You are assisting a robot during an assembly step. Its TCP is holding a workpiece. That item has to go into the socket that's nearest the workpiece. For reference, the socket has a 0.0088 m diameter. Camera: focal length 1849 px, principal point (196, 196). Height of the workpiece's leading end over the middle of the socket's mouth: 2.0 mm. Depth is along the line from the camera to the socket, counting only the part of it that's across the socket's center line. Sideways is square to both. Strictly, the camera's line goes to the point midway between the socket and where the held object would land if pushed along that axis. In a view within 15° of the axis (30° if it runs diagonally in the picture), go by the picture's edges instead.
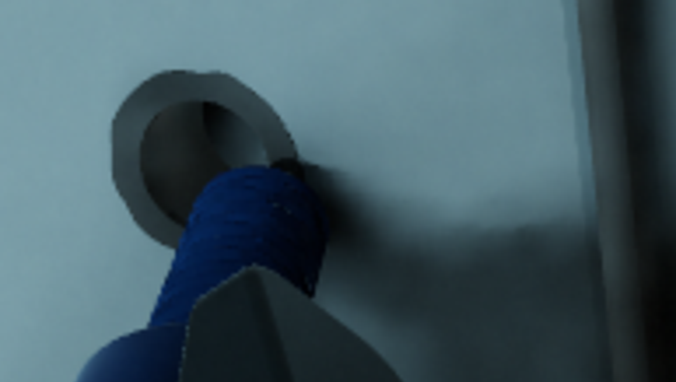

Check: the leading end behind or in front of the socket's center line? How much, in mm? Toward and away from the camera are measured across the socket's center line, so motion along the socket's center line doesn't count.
In front, 2 mm

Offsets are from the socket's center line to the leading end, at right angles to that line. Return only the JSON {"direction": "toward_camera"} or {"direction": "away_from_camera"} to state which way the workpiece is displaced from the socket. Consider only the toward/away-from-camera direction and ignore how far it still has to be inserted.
{"direction": "toward_camera"}

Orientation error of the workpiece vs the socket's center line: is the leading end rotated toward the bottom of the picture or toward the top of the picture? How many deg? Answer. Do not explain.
Up, 14°

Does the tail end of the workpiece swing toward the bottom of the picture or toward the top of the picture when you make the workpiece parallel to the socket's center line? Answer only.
Up
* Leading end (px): (261, 221)
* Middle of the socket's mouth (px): (203, 168)
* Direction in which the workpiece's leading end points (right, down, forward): [0.21, -0.48, 0.85]
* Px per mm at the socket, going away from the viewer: 13.9
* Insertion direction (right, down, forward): [0.40, -0.34, 0.85]
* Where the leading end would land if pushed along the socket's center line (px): (273, 210)
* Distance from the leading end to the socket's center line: 5 mm
